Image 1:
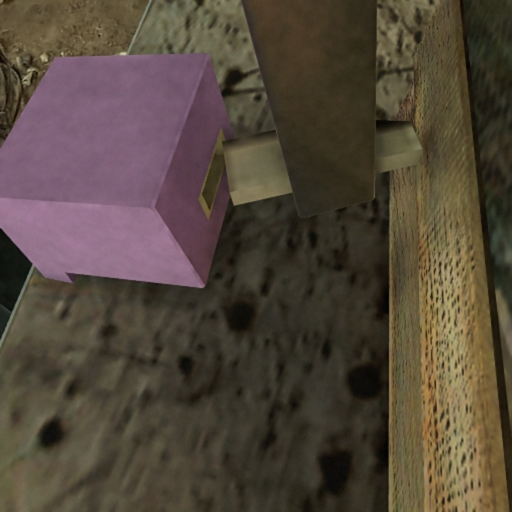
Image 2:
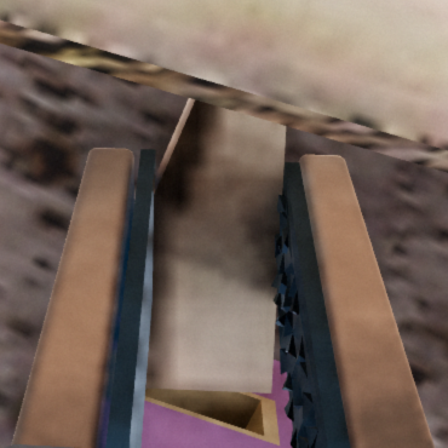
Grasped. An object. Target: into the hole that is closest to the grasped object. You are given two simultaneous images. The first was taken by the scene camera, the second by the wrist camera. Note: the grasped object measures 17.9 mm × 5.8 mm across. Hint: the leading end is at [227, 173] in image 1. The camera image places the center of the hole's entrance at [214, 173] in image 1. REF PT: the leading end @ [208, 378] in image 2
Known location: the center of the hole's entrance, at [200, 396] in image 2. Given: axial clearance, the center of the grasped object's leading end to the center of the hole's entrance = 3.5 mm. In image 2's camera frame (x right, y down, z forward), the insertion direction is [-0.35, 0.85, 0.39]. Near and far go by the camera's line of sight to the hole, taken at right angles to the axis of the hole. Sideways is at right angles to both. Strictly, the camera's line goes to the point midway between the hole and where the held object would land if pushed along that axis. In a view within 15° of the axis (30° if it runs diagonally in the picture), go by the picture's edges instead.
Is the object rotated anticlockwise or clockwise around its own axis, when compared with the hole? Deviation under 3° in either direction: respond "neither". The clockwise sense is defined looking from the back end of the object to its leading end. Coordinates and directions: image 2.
neither
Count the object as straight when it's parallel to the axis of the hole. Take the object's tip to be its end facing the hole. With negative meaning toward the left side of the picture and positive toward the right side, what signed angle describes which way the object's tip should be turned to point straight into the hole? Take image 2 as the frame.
-20°
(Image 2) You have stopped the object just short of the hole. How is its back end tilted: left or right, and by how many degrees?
Left, 20°
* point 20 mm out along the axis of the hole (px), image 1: [287, 176]
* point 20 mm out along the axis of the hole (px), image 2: [254, 291]
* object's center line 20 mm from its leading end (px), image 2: [212, 259]
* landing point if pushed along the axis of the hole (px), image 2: [199, 395]
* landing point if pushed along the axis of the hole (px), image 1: [215, 172]
